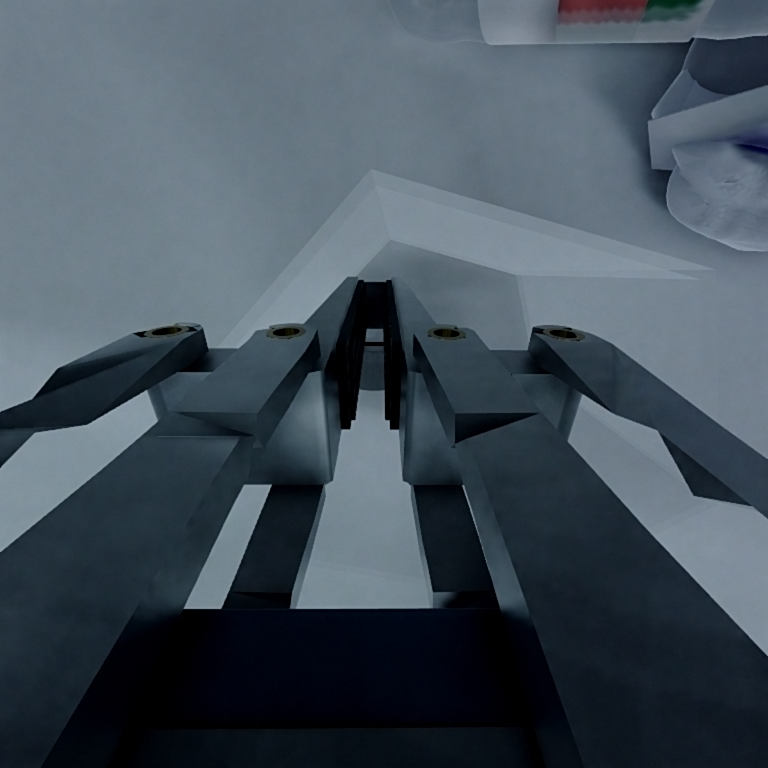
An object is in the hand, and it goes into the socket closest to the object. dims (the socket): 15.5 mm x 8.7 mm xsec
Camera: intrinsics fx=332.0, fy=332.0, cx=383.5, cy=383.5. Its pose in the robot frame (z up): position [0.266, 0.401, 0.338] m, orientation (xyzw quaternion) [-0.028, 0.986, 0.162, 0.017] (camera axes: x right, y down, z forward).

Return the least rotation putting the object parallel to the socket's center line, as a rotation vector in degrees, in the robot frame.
[-11, -1, 0]

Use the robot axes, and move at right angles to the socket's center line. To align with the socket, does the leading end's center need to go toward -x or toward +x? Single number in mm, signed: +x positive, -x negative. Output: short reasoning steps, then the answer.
Move to the right ≈ -0.1 mm, along [-1.00, -0.06, -0.07]
Move away from the viewer ≈ 3.3 mm, along [0.07, 0.00, -1.00]
x: -0.1 × -1.0 + 3.3 × 0.07 = 0.3 mm
Answer: 0.3

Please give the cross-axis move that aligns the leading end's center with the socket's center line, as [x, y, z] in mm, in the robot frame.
[0.3, 0.0, -3.3]

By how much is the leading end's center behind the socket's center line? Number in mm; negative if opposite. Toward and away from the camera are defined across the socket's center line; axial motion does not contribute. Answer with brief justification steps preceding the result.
Leading end at (375, 328), socket at (375, 343)
Gap along the axis ≈ 7.1 mm
Pushed straight in, it lands at (375, 345)
Its miss has a component of 1.6 px toward the viewer
Scale that way ≈ 0.48 px/mm
Offset = 1.6 / 0.48 = 3.3 mm
Answer: -3.3

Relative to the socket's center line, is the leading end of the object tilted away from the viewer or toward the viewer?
Toward

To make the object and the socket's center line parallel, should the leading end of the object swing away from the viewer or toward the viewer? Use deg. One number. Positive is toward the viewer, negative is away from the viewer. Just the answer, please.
-11

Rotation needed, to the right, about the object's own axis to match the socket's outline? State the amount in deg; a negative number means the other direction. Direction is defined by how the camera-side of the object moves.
-2
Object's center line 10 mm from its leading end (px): (375, 304)
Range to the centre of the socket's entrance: 14.7 cm
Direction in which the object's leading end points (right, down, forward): [0.00, 0.99, 0.14]
